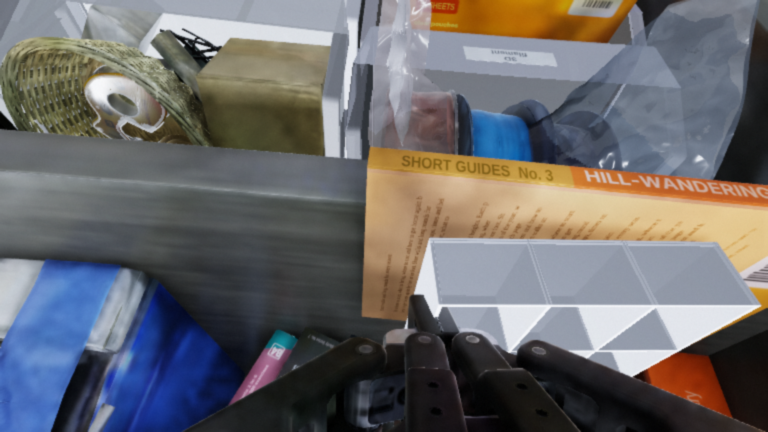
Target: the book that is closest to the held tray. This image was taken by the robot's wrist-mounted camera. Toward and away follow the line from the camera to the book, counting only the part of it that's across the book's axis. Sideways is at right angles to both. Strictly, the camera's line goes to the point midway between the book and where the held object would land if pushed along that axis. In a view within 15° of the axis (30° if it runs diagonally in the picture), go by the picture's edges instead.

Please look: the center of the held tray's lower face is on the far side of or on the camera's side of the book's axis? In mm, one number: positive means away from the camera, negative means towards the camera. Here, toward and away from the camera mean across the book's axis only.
-14
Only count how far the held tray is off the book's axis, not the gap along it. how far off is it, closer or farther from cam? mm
closer, 14 mm
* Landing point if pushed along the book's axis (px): [531, 274]
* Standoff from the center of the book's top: 10 mm
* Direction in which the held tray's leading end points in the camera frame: [-0.03, -0.78, 0.62]
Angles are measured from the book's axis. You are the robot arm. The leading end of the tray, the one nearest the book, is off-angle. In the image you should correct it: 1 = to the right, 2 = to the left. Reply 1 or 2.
1
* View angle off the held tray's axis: 65°
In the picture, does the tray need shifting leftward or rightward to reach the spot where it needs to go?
It needs shifting rightward.
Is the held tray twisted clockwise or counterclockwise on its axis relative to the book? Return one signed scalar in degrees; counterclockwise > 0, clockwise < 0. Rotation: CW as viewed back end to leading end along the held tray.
0
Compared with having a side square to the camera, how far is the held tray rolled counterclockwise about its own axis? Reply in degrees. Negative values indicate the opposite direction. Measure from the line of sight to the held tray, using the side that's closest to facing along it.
-27
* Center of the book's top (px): [572, 283]
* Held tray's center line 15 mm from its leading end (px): [543, 322]
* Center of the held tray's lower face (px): [534, 293]
